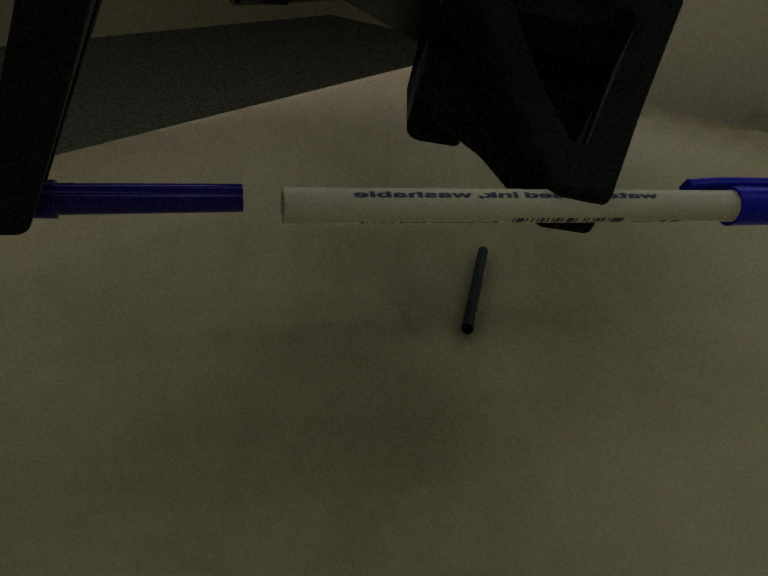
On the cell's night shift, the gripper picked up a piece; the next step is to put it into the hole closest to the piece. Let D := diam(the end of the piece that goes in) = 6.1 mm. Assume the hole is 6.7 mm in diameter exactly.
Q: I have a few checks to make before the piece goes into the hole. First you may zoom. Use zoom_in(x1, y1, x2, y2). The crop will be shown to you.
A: zoom_in(50, 70, 310, 330)
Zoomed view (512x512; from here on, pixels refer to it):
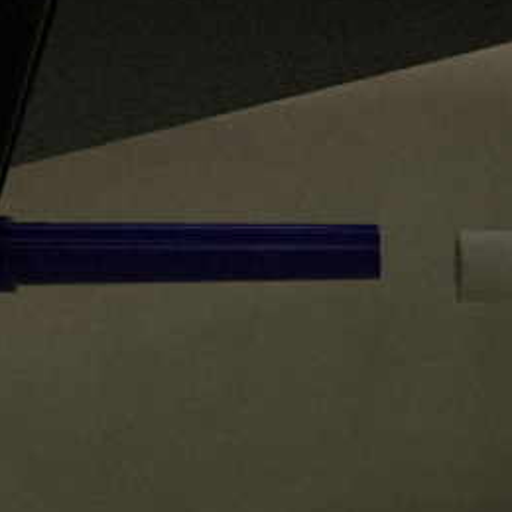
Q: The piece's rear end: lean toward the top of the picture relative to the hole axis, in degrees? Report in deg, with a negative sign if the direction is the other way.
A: -1
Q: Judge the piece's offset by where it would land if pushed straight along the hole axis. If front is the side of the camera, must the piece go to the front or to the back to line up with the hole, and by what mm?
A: To the back, 3.0 mm.
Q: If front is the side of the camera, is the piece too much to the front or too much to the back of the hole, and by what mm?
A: Too much to the front, 3.0 mm.
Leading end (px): (378, 251)
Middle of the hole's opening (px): (458, 267)
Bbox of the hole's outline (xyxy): [454, 237, 462, 297]
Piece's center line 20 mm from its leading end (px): (183, 253)
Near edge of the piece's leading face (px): (380, 251)
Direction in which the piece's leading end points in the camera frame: [0.97, -0.04, 0.26]
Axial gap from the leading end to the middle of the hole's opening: 8.9 mm
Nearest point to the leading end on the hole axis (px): (377, 267)
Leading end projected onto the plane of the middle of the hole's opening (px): (461, 252)
